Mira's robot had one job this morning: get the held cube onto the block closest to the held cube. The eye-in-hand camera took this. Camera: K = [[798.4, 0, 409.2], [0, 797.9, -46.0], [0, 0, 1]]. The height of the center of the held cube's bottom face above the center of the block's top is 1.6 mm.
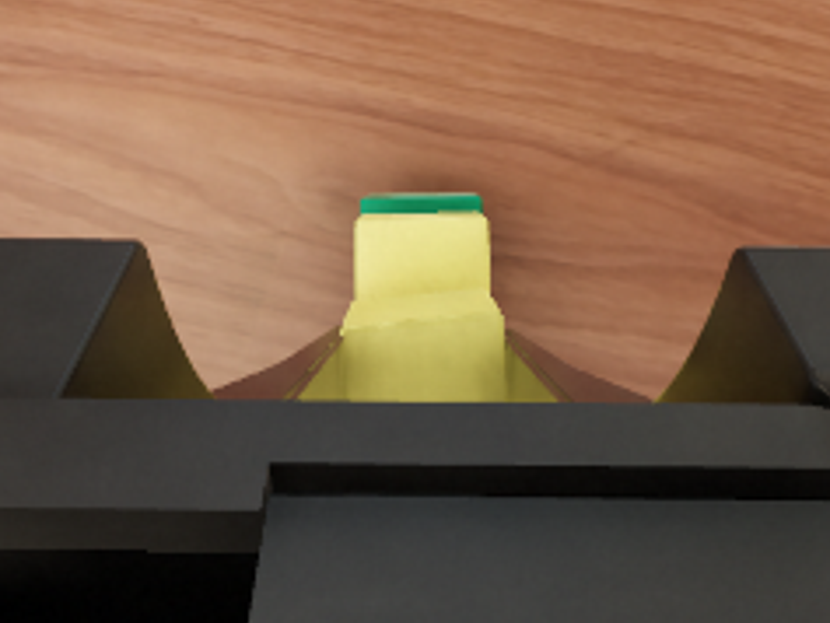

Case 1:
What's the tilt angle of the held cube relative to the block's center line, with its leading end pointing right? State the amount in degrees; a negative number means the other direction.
0

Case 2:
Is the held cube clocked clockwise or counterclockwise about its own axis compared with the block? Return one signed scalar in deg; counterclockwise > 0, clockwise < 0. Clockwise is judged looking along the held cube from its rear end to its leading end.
4

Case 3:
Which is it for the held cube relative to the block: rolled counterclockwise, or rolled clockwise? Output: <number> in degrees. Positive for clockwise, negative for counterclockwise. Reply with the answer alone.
-4

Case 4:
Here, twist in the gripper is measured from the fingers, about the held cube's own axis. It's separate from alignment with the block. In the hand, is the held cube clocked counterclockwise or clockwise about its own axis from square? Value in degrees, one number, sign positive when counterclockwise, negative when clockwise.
5
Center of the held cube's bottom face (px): (425, 372)
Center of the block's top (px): (425, 370)
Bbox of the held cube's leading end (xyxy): [350, 286, 503, 461]
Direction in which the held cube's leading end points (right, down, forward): [0.01, 0.24, 0.97]
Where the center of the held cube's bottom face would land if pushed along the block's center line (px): (425, 370)
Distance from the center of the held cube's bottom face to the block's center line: 0.1 mm
